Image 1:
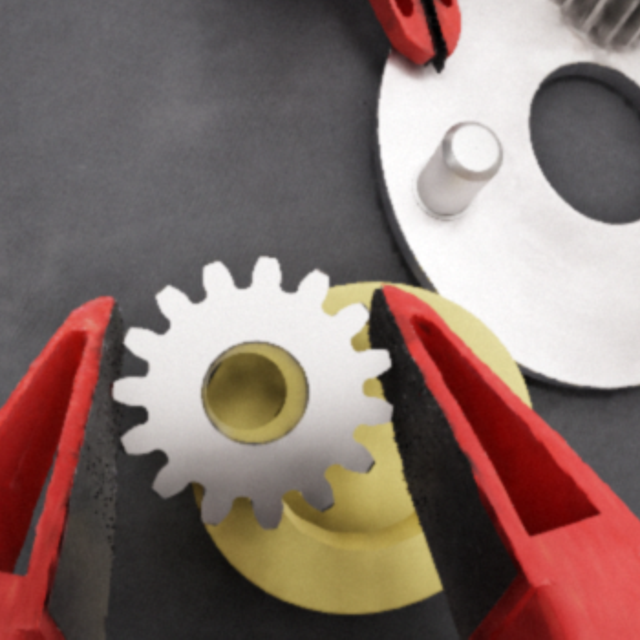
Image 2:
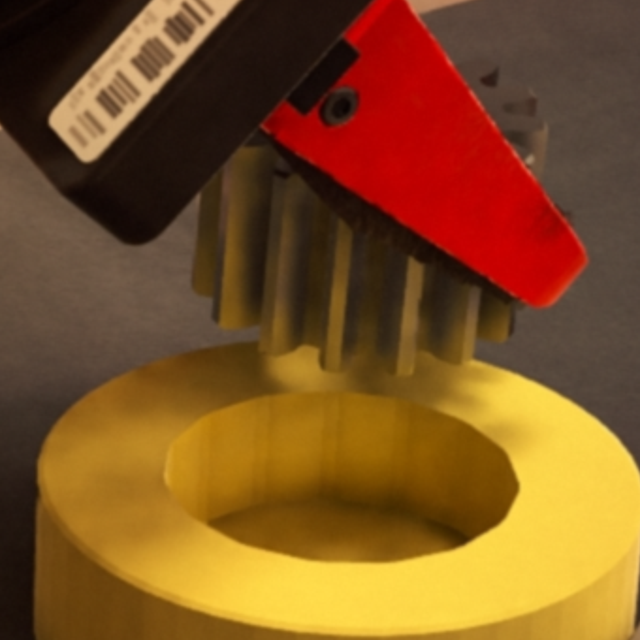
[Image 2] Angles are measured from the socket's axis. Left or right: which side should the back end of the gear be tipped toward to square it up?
Left
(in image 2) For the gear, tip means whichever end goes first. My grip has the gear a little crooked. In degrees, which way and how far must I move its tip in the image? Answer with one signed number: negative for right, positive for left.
-1.9°
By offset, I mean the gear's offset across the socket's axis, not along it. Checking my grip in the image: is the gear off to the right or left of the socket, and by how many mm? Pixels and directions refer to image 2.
Right, 0.7 mm
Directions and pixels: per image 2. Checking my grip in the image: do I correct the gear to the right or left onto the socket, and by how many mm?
Left, 0.7 mm
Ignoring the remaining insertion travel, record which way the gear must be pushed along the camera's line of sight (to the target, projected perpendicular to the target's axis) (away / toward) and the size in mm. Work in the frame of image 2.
Toward, 28.9 mm
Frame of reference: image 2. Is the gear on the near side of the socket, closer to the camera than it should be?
No
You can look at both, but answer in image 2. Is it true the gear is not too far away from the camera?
No
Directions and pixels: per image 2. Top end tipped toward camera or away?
toward
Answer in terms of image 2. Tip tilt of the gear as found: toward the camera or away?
As found, the tip is tilted 4.3° away from the camera.
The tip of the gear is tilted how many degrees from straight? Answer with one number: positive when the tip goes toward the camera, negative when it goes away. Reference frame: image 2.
-4.3°
